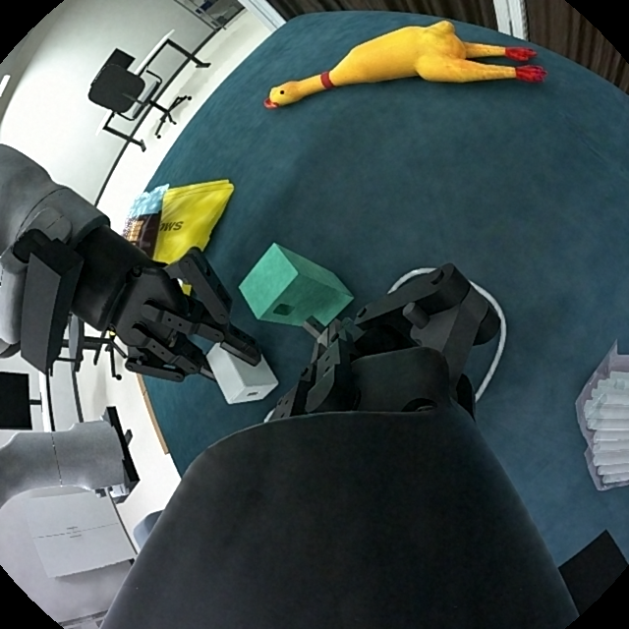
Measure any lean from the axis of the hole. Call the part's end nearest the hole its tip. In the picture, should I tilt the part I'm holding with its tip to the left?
No

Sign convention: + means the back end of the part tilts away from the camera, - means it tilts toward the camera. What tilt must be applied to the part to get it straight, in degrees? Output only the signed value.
-22

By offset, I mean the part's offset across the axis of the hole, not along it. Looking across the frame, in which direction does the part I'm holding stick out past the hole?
To the right.

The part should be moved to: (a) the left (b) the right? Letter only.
a
